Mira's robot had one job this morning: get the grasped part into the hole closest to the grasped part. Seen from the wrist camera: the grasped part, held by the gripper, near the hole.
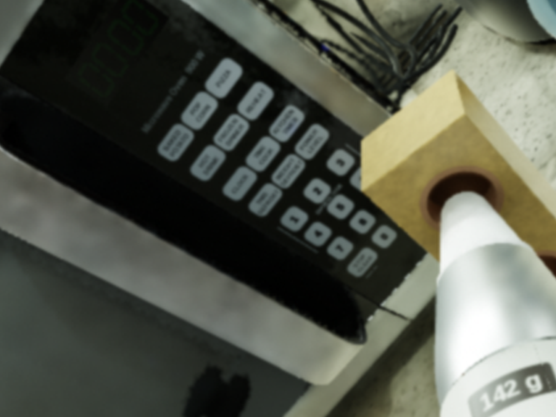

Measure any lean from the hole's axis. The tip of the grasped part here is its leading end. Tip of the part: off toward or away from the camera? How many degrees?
Toward, 4°
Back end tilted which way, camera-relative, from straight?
Away from the camera.
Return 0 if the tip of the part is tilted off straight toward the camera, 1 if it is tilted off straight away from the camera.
0
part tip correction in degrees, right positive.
4
